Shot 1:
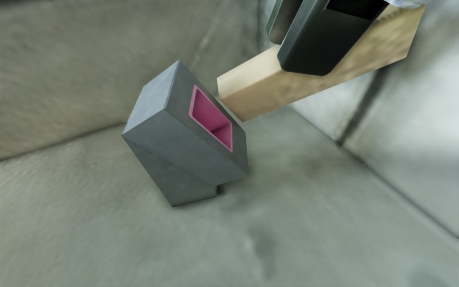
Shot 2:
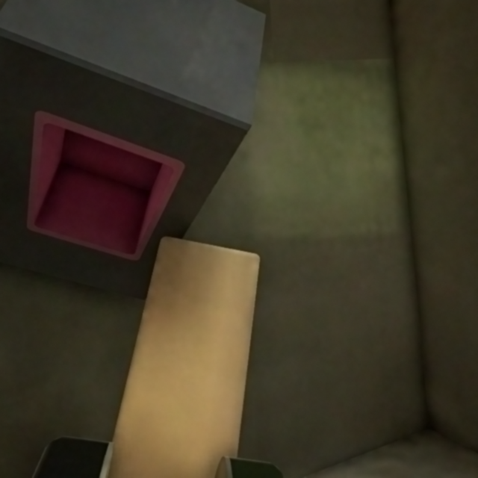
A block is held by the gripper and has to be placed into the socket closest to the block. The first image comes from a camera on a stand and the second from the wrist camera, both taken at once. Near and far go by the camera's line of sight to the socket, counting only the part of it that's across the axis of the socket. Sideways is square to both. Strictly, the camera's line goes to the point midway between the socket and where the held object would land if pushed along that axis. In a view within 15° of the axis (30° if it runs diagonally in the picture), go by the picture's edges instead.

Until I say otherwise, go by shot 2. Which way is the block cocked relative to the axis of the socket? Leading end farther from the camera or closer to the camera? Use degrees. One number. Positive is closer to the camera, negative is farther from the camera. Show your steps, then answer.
Leading end at (201, 277)
20 mm back along its center line: (183, 395)
If it were straight, that would be at (182, 393)
The difference has a component of 1.6 px farther from the camera
At about 1.97 px/mm, that's 1.6 / 1.97 = 0.8 mm
Its rear end leans asin(0.8 / 20) = 2° that way, so its leading end points closer to the camera
Final answer: 2
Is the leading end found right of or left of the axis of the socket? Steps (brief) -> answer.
Leading end at (201, 277), socket at (96, 200)
Gap along the axis ≈ 2.4 mm
Pushed straight in, it lands at (203, 265)
Its miss has a component of 118.0 px right
Scale that way ≈ 6.27 px/mm
Offset = 118.0 / 6.27 = 18.8 mm
Final answer: right
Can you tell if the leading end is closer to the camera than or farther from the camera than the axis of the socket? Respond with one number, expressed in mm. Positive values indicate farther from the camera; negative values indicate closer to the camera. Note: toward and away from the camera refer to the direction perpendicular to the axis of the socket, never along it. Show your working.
Shot 2: leading end at (201, 277), socket at (96, 200)
Shot 1: leading end at (230, 101), socket at (214, 120)
Let g be the gap along the axis, d the offset away from shot 2's camera, and s the offset to the right in shot 2
s ≈ 18.8 mm
In shot 2 it looks 6.9 mm out along the axis: 0.83 g + 0.55 d - 0.08 s = 6.9
In shot 1 it looks -5.1 mm across the axis (down is positive): 0.7 d - 0.71 s = -5.1
Solving: g = 2.3 mm, d = 11.8 mm
Final answer: 11.8
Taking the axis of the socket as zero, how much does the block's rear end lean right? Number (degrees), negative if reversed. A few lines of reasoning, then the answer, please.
Leading end at (201, 277)
20 mm back along its center line: (183, 395)
If it were straight, that would be at (182, 393)
The difference has a component of 2.2 px right
At about 6.6 px/mm, that's 2.2 / 6.6 = 0.3 mm
Its rear end leans asin(0.3 / 20) = 1° that way, so its leading end points left
Final answer: 1
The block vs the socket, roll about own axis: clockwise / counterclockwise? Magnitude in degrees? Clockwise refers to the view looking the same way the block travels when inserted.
11° counterclockwise
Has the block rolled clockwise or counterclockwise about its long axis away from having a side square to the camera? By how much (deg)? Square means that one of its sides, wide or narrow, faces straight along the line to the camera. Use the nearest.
4° clockwise
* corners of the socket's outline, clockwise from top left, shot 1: (196, 87), (230, 123), (230, 149), (191, 115)
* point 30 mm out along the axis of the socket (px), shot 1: (279, 88)
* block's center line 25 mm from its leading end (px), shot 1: (274, 79)
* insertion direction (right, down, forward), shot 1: [-0.84, 0.34, 0.43]
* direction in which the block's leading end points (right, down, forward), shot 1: [-0.86, 0.34, 0.39]
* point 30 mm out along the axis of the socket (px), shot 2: (28, 406)
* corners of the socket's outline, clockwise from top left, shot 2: (43, 121), (175, 167), (134, 255), (33, 226)
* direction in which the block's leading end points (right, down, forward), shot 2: [0.10, -0.86, 0.51]
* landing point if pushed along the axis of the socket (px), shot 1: (226, 103)
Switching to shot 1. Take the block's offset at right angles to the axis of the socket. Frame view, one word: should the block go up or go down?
down
